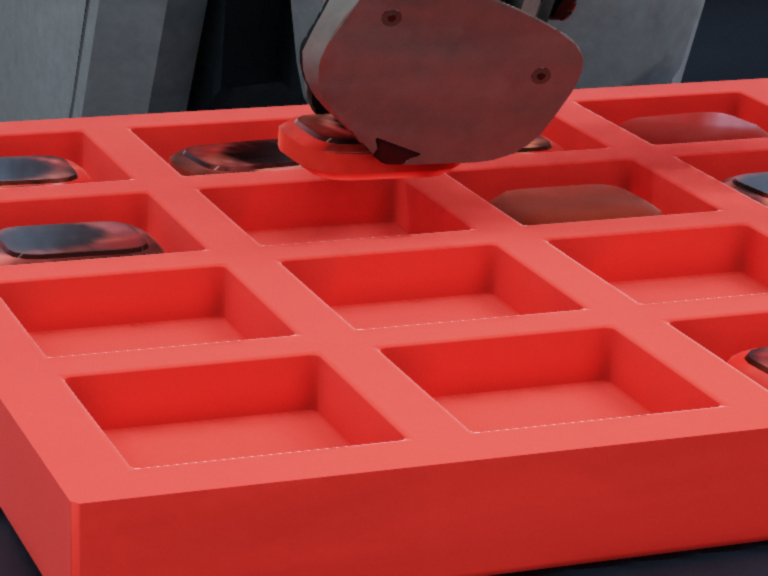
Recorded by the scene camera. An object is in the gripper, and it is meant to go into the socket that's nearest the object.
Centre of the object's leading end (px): (368, 164)
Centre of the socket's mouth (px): (332, 208)
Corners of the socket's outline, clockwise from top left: (191, 187), (396, 174), (479, 229), (262, 244)
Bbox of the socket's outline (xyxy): [191, 174, 479, 244]
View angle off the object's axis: 75 degrees
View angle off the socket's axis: 75 degrees
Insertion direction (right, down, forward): [-0.03, 0.96, 0.28]
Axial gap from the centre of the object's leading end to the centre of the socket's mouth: 9.8 mm
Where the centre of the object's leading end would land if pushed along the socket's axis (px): (367, 205)

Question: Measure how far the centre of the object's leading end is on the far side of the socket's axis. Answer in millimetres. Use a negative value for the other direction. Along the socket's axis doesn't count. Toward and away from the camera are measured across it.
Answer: +3.6

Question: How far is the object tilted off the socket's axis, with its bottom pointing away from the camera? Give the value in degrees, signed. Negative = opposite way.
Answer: +1

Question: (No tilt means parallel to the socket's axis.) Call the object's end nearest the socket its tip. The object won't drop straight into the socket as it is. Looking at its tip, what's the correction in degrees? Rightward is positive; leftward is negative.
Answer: +2°

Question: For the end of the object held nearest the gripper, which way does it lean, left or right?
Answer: right
